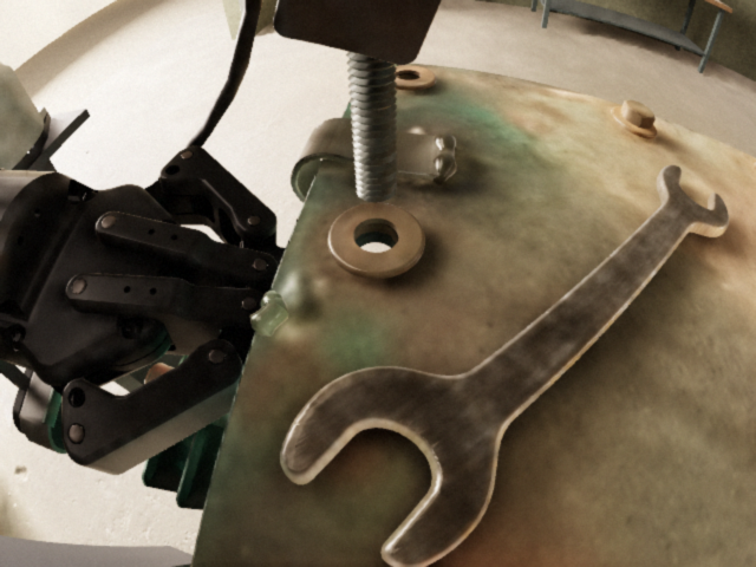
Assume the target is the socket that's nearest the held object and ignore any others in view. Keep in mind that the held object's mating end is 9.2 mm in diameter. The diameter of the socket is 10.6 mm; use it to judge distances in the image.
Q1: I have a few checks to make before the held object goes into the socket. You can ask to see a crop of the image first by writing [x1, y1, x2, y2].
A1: [240, 10, 480, 250]
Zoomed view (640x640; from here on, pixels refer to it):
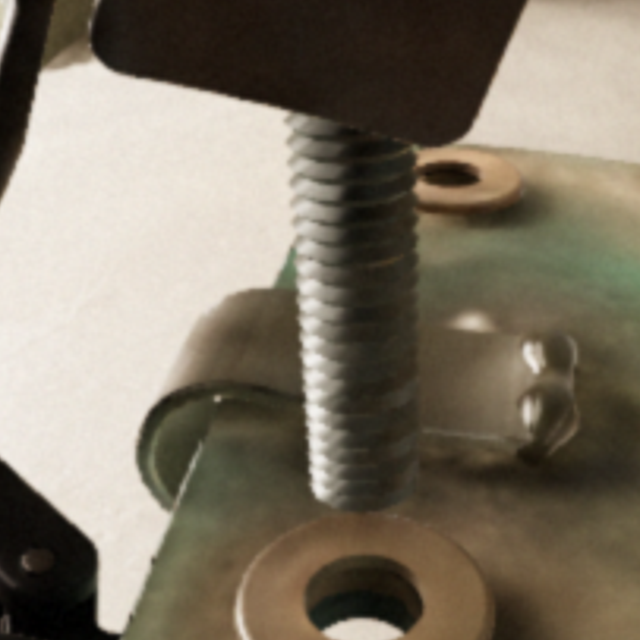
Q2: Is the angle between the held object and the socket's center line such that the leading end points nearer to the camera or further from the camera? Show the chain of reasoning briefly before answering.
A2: Leading end at (365, 486)
30 mm back along its center line: (352, 147)
If it were straight, that would be at (365, 161)
The difference has a component of 15.7 px further from the camera
At about 5.64 px/mm, that's 15.7 / 5.64 = 2.8 mm
Its rear end leans asin(2.8 / 30) = 5° that way, so its leading end points nearer to the camera
So: Nearer
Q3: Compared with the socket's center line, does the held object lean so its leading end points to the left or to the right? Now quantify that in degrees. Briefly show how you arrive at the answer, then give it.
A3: Leading end at (365, 486)
30 mm back along its center line: (352, 147)
If it were straight, that would be at (365, 161)
The difference has a component of 13.4 px to the left
At about 14.91 px/mm, that's 13.4 / 14.91 = 0.9 mm
Its rear end leans asin(0.9 / 30) = 2° that way, so its leading end points to the right
So: Right, 2°
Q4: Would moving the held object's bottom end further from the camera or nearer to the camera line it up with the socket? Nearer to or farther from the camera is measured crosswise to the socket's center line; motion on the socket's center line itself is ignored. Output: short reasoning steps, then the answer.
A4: Leading end at (365, 486), socket at (364, 598)
Gap along the axis ≈ 11.4 mm
Pushed straight in, it lands at (365, 577)
Its miss has a component of 21.1 px further from the camera
Scale that way ≈ 7.97 px/mm
Offset = 21.1 / 7.97 = 2.6 mm
So: Nearer
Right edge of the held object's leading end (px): (419, 485)
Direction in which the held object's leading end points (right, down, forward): [0.03, 0.64, 0.77]
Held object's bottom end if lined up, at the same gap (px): (364, 507)
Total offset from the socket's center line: 2.6 mm
